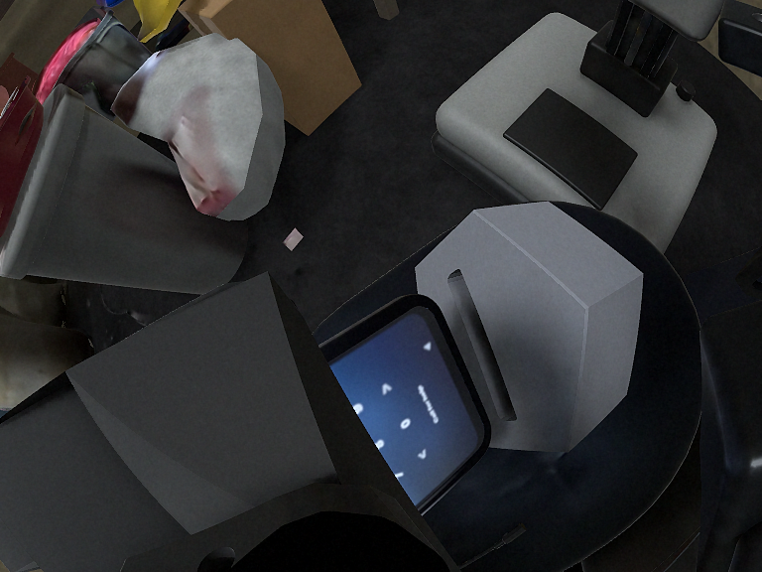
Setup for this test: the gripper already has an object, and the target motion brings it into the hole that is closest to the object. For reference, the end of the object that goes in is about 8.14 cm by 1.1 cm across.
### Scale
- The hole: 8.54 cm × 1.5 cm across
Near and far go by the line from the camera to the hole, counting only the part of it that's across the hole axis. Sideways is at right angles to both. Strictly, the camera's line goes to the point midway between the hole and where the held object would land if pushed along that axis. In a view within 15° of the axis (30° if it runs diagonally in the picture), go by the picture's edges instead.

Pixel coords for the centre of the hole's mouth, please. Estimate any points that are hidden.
(482, 347)

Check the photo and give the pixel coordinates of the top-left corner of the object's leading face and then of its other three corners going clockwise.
(422, 300), (438, 298), (495, 429), (479, 425)

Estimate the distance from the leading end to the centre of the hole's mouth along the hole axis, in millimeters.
29.8

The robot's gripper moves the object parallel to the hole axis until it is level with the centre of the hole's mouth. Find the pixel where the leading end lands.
(510, 346)

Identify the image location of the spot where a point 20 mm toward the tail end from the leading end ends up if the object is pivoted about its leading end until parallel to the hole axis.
(422, 386)

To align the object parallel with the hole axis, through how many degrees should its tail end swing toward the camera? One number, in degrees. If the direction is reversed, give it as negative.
-2

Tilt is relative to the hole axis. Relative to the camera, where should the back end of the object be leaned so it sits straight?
Away from the camera

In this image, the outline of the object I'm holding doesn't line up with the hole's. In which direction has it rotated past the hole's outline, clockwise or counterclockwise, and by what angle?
Clockwise, 15°.

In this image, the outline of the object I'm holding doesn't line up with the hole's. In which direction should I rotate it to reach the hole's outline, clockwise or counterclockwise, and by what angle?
Counterclockwise, 15°.

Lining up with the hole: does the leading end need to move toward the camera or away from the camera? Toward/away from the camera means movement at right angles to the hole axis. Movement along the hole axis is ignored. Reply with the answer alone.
Away

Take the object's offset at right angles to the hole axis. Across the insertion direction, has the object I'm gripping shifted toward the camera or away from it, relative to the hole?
It has shifted toward the camera.

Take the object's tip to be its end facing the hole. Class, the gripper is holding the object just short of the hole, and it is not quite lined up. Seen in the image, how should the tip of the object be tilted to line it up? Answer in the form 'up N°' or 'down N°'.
down 15°
